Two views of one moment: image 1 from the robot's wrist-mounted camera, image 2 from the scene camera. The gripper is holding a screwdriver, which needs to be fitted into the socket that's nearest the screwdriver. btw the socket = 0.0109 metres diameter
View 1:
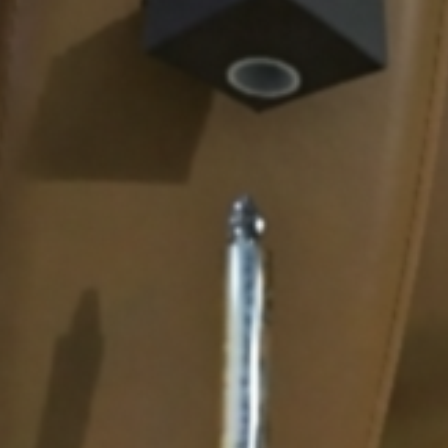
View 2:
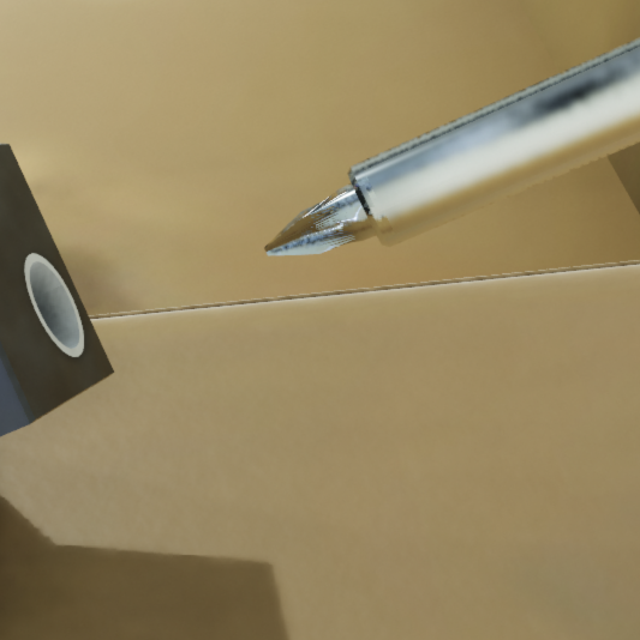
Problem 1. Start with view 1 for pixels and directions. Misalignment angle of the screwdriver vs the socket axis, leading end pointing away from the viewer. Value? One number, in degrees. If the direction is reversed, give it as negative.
-4
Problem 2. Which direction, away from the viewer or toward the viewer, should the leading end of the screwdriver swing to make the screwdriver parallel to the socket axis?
away
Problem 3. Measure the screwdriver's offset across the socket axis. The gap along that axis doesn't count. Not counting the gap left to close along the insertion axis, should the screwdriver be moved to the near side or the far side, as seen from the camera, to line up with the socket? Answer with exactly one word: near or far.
near
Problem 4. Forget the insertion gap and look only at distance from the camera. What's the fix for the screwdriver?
Move it toward the camera.
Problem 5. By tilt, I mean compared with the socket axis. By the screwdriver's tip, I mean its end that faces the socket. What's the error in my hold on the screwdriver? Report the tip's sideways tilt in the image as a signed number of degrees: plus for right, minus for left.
-3°
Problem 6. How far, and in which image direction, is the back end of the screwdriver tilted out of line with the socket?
3° to the right
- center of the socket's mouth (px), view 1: (263, 77)
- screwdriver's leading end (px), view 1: (244, 194)
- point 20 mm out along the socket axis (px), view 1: (261, 166)
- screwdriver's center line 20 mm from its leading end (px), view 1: (245, 297)
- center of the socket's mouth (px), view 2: (54, 304)
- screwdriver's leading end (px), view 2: (266, 251)
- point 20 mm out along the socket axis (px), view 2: (211, 233)
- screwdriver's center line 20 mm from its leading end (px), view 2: (448, 172)
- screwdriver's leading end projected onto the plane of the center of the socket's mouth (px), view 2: (71, 337)
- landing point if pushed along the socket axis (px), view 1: (248, 85)
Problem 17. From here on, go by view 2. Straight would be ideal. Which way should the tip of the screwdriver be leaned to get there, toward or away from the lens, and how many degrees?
Away from the lens, 5°
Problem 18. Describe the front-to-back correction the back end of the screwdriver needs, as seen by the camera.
Leaning toward the camera
